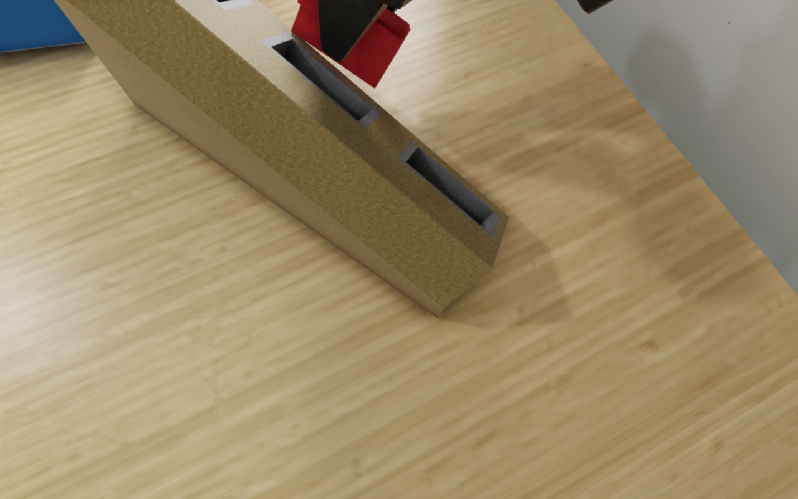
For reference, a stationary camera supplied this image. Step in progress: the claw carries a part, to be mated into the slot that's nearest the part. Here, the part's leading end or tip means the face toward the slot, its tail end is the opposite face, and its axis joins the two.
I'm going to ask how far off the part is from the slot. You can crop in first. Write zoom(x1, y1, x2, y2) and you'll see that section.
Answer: zoom(240, 0, 460, 220)
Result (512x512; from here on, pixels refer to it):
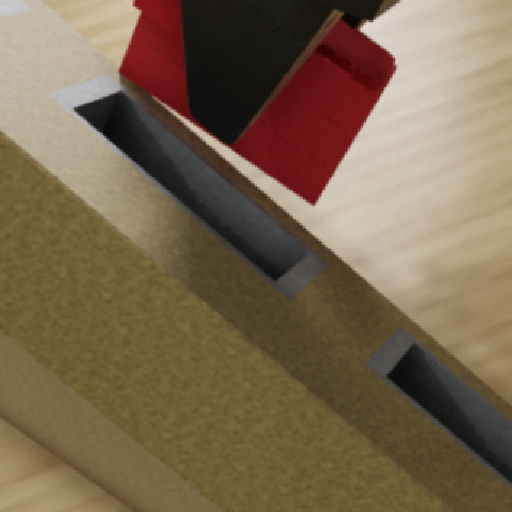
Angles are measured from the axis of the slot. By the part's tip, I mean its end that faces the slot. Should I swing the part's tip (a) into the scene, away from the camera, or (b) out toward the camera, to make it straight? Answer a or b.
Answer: b
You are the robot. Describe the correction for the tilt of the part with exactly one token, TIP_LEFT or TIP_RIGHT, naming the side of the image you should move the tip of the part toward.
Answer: TIP_LEFT
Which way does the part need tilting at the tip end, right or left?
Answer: Left
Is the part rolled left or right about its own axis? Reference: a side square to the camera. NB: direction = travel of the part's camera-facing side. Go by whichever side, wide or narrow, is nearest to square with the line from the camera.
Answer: left
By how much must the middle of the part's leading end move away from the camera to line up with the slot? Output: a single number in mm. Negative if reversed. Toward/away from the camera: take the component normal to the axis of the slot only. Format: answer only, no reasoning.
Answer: -27.2
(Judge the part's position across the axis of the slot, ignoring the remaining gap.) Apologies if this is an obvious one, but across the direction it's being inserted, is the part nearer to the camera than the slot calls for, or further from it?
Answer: further
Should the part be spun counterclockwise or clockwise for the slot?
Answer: Clockwise
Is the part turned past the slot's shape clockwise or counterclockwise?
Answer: counterclockwise
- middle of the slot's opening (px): (196, 184)
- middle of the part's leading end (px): (230, 124)
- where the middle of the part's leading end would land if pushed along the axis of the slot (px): (227, 131)
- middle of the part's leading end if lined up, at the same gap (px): (200, 177)
